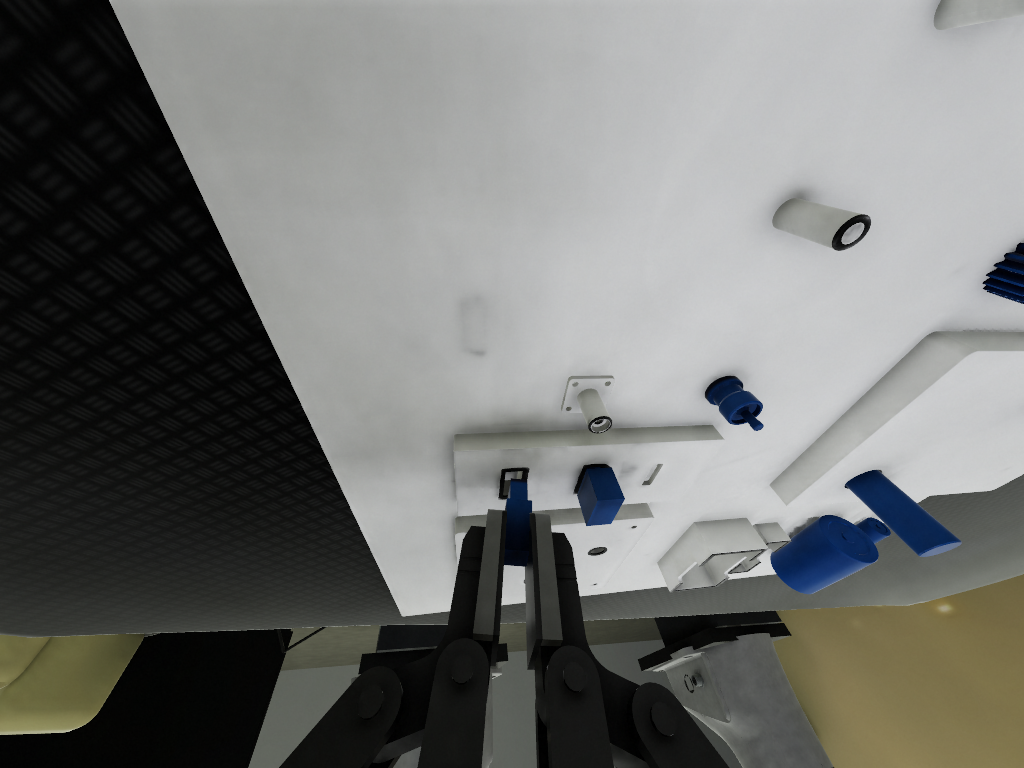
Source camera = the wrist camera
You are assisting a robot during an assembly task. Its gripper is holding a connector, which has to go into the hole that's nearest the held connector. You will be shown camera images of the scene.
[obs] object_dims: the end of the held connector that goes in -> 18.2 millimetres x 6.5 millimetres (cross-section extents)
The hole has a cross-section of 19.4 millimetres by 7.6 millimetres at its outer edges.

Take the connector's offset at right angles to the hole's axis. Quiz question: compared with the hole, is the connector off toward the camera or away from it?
Toward it
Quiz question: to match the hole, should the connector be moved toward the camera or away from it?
Away from it
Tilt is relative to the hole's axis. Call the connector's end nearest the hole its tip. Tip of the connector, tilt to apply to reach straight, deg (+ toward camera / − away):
7.7°
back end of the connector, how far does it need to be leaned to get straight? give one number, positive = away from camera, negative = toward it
+7.7°
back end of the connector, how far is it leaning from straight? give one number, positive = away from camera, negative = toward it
-7.7°
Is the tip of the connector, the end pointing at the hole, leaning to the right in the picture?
Yes
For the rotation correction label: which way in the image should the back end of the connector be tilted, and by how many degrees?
Right, 7.3°
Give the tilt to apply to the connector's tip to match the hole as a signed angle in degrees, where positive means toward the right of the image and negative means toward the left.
-7.3°
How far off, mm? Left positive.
-1.0 mm
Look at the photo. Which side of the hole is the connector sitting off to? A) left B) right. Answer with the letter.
B
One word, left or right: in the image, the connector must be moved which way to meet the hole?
left
